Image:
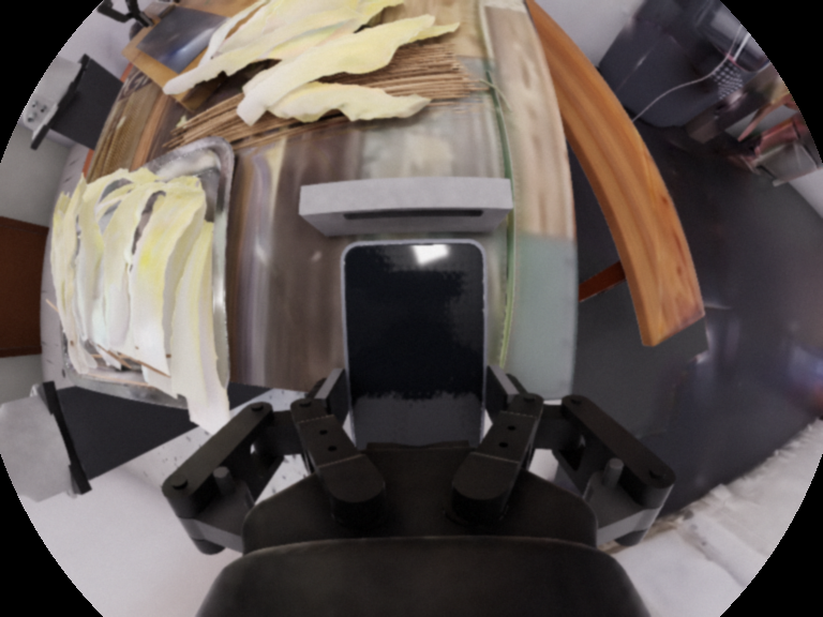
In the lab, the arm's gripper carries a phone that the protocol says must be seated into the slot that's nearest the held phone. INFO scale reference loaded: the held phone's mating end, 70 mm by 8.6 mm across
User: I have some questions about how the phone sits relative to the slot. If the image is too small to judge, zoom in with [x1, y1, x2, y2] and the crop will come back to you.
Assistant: [80, 80, 530, 530]
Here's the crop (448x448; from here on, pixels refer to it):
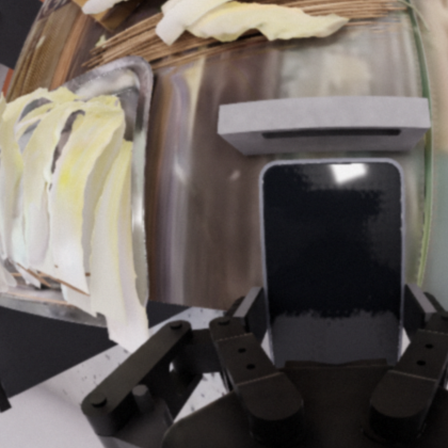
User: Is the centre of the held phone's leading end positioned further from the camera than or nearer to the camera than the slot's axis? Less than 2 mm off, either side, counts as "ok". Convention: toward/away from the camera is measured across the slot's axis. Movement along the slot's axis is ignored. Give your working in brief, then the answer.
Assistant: Leading end at (331, 159), slot at (331, 132)
Gap along the axis ≈ 15.6 mm
Pushed straight in, it lands at (331, 128)
Its miss has a component of 3.9 px nearer to the camera
Scale that way ≈ 0.64 px/mm
Offset = 3.9 / 0.64 = 6.1 mm
=> nearer
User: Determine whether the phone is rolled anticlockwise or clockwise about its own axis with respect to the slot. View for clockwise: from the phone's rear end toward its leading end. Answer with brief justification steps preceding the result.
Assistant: Across its leading end, its midline runs from (268, 161) to (394, 158)
Matched to the slot, that would run from (269, 161) to (394, 158)
So it's rolled about 2° clockwise
=> clockwise
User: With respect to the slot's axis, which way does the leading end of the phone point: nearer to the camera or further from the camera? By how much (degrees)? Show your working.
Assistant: If it were straight, the phone would be seen about 76° from end-on
It's seen about 81° from end-on
Its rear end leans 81 - 76 = 5° further from the camera, so its leading end points nearer to the camera
=> nearer, 5°
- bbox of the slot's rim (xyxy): [260, 129, 402, 139]
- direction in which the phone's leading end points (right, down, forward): [-0.02, -1.00, -0.07]
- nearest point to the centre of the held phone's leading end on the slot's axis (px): (331, 162)
